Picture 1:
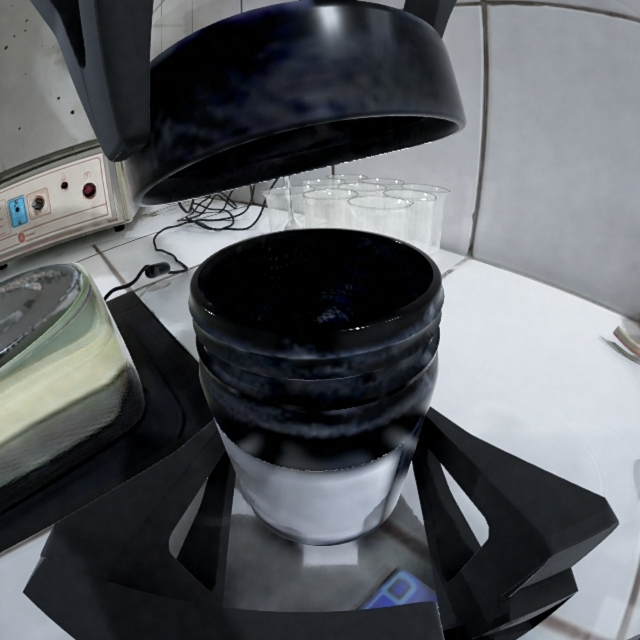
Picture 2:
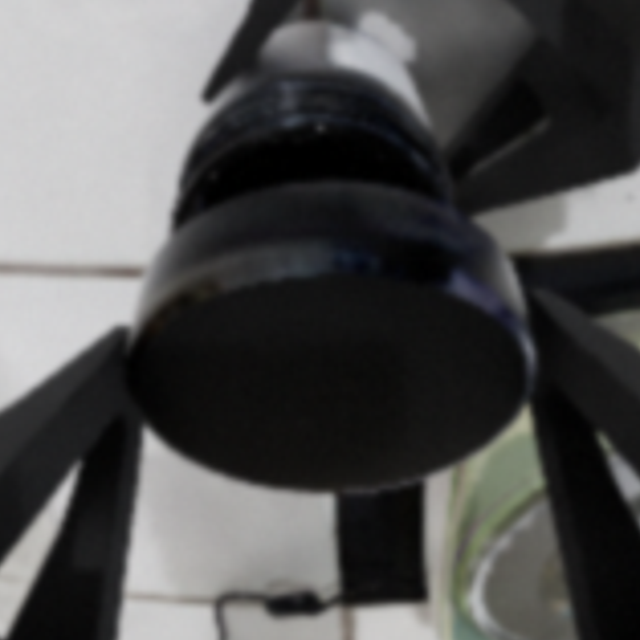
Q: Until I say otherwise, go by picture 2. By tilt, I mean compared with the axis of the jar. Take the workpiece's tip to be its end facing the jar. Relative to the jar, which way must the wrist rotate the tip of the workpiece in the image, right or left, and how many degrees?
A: Right, 2 degrees
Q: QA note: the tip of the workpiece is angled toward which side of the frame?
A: Left
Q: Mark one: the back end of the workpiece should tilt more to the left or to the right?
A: left
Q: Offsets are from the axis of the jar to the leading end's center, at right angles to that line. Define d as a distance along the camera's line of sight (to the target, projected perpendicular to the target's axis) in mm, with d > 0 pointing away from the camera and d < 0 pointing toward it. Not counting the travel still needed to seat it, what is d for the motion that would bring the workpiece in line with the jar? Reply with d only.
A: 1
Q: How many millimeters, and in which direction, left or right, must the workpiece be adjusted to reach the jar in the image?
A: 4 mm, left
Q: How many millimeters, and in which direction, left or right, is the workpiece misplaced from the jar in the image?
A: 4 mm, right
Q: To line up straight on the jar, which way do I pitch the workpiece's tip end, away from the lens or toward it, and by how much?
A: Away from the lens, 15°
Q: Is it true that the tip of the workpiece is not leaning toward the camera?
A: No
